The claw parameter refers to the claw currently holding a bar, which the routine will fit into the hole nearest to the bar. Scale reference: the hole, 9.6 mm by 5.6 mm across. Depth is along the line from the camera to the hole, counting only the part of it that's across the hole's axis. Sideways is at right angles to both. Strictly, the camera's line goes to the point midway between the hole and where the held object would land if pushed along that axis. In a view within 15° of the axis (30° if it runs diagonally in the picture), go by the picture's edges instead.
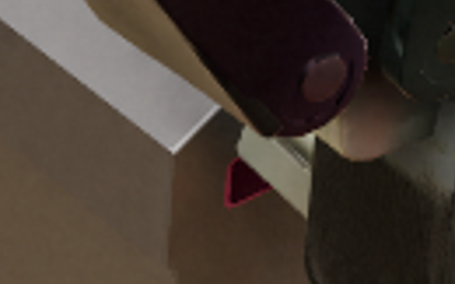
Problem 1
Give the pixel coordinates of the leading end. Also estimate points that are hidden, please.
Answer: [273, 129]
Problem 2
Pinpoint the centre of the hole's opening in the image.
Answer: [267, 167]
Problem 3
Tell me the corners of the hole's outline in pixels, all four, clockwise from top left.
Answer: [231, 162], [305, 129], [301, 173], [228, 206]
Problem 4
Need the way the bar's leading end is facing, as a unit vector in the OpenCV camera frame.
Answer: [-0.56, -0.54, 0.63]
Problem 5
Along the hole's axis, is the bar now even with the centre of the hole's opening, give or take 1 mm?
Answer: yes
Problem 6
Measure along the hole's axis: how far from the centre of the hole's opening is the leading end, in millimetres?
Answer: 0.4 mm
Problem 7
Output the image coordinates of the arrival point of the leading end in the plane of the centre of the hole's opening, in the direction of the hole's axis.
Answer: [270, 127]
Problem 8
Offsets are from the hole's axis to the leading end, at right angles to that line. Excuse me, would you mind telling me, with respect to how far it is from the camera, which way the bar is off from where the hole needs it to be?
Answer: Too near the camera
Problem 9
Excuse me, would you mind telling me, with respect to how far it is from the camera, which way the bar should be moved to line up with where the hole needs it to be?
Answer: Farther from the camera
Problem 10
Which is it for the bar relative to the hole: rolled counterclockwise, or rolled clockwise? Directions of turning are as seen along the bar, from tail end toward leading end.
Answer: clockwise
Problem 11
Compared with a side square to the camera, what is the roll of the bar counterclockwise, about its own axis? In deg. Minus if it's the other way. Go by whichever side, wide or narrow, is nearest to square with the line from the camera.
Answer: +34
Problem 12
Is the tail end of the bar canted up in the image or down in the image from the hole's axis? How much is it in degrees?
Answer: down, 4°
